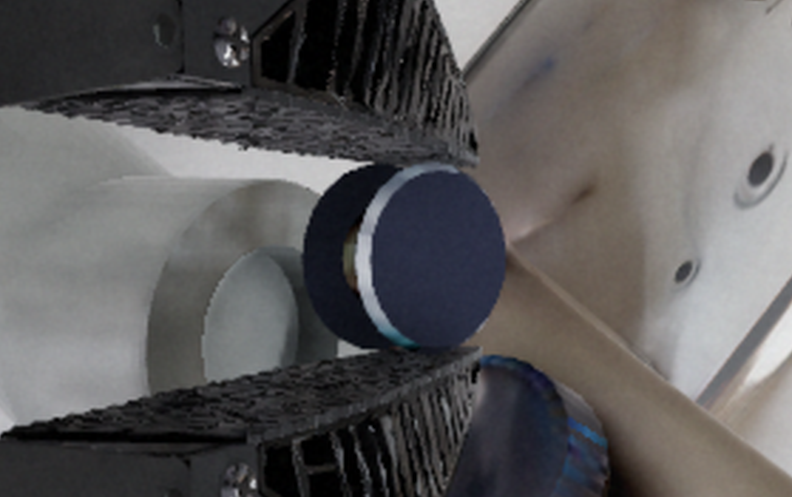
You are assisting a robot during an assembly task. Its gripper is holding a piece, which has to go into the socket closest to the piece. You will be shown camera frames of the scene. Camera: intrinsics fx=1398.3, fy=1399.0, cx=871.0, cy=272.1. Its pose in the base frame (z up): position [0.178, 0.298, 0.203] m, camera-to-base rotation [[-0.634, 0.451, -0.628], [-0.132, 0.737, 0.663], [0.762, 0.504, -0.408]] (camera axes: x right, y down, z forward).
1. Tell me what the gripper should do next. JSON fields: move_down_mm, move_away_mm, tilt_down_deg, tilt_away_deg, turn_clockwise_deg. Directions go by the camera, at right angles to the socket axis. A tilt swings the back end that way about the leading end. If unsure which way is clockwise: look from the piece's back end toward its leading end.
{"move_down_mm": 12.2, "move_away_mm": 2.6, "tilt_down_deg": 0, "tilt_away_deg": 11, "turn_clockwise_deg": 0}

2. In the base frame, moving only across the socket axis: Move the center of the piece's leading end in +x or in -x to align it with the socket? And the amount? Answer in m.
0.0042 m +x

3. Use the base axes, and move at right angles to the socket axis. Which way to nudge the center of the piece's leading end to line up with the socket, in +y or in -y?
+y

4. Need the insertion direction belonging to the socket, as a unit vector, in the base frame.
[0.37, 0.32, -0.87]

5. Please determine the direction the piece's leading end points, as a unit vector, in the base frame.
[0.20, 0.43, -0.88]

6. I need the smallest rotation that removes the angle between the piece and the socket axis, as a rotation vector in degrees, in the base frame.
[-5, -8, -5]
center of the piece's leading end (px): [375, 256]
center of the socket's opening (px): [275, 338]
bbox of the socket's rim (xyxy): [201, 244, 340, 432]
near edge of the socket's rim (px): [200, 337]
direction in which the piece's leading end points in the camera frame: [-0.85, -0.03, 0.52]
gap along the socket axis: 0.0188 m
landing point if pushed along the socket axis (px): [267, 252]
